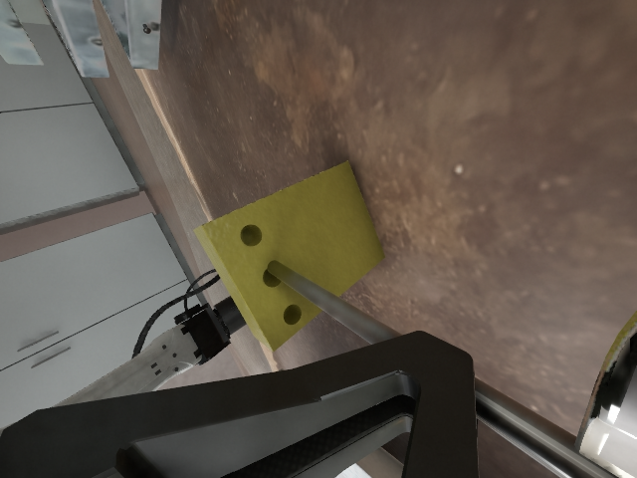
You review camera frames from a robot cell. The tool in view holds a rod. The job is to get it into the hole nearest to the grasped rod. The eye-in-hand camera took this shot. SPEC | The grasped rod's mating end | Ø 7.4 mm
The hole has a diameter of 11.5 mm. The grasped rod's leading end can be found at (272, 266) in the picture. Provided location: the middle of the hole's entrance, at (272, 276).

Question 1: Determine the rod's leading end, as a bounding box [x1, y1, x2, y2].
[266, 259, 278, 272]
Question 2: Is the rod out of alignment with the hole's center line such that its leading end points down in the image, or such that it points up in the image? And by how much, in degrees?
12.9° up
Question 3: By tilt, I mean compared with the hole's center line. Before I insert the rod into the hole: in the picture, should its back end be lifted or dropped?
Lifted
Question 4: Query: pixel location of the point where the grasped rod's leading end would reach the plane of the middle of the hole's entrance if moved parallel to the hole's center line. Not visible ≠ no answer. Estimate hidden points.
(271, 266)
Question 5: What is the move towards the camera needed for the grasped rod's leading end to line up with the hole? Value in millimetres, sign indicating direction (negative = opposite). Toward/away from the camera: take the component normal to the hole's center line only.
-1.9
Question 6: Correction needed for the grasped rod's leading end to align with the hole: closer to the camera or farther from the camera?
farther
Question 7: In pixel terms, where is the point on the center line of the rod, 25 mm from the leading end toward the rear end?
(296, 281)
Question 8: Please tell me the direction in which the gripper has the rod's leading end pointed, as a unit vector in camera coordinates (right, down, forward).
[-0.59, -0.20, 0.78]
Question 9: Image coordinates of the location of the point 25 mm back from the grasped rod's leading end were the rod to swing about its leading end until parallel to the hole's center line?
(294, 268)
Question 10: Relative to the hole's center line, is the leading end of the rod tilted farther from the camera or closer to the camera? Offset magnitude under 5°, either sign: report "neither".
closer
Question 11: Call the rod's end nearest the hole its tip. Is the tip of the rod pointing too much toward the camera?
Yes
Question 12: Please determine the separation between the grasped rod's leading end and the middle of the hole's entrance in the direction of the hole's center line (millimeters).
1.5
